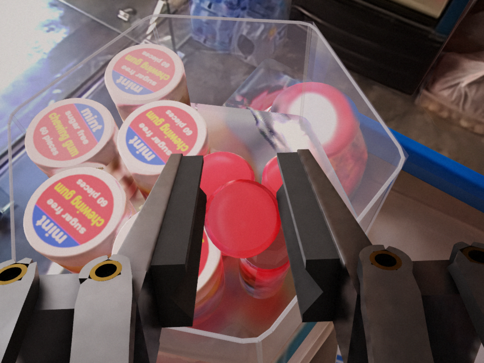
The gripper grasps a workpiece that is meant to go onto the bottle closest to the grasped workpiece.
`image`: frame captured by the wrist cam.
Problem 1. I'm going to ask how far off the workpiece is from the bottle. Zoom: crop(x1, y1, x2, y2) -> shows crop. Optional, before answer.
crop(180, 110, 380, 310)
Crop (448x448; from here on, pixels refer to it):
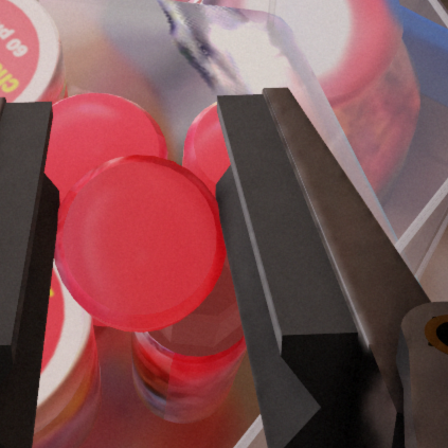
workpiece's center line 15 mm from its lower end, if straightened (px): (139, 219)
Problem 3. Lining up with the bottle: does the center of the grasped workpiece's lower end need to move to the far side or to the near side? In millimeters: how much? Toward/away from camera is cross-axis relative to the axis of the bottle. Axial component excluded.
3.8 mm to the far side
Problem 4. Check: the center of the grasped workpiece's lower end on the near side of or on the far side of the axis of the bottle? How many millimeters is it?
3.8 mm to the near side
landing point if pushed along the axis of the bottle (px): (139, 279)
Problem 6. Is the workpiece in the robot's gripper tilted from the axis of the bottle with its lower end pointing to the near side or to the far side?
far side
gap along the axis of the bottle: 14.8 mm
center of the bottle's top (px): (200, 267)
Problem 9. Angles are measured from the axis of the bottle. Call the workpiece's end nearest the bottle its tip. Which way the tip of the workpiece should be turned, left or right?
It should be turned to the right.
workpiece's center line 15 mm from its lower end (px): (139, 240)
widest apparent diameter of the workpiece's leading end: 157 px
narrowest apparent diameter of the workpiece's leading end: 155 px
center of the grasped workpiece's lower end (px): (139, 252)
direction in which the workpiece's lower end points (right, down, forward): [0.00, 0.24, 0.97]
